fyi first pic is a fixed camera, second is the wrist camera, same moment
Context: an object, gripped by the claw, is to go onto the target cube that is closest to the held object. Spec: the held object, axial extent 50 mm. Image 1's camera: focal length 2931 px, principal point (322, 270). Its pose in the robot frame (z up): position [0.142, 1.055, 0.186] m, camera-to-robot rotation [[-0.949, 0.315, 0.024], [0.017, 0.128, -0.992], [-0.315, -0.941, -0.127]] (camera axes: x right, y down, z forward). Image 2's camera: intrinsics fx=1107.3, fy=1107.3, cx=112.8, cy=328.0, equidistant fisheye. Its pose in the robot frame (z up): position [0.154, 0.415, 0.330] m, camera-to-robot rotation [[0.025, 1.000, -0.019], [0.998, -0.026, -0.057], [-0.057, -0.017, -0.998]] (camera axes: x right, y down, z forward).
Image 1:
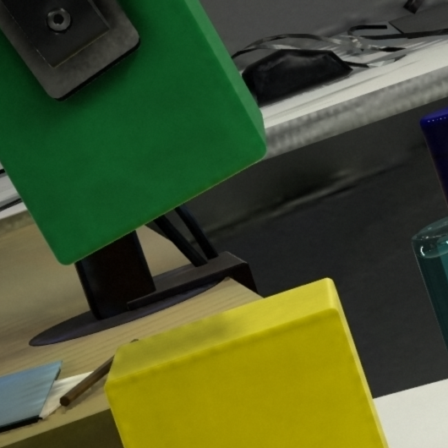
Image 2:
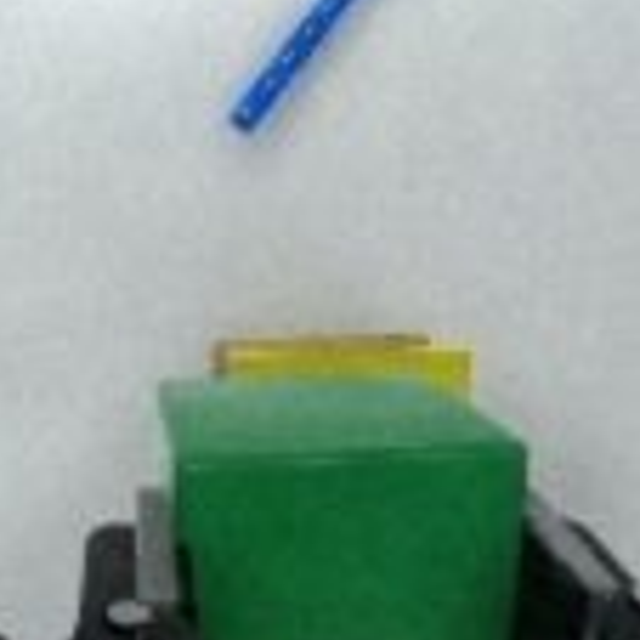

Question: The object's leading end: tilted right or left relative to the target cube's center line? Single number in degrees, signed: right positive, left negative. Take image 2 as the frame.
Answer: -4.6

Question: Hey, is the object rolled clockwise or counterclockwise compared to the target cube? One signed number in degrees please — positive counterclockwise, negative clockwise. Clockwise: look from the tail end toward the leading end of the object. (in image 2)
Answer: -0.7

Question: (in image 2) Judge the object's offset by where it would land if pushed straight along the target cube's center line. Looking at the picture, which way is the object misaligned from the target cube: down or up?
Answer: Down

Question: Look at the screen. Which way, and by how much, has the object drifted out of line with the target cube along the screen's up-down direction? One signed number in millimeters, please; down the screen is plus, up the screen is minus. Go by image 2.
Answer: +2.9 mm

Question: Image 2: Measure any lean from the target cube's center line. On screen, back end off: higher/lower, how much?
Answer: Lower, 10.5°
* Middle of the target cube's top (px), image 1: (221, 327)
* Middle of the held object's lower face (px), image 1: (168, 193)
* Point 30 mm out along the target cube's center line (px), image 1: (174, 191)
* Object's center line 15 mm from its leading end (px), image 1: (133, 132)
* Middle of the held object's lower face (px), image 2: (291, 506)
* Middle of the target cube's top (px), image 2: (357, 471)
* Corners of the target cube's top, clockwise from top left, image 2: (235, 354), (471, 347), (472, 583), (239, 594)
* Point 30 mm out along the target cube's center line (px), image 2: (384, 490)
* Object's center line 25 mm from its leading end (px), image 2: (318, 556)
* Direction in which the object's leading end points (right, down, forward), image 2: [-0.02, -0.16, 0.99]
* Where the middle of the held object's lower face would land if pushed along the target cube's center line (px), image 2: (276, 486)
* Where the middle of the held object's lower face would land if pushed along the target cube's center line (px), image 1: (211, 319)

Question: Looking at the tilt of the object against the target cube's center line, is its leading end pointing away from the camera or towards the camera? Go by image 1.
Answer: Away

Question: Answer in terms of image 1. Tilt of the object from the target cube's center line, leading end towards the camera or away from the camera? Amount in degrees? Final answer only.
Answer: Away, 3.7°
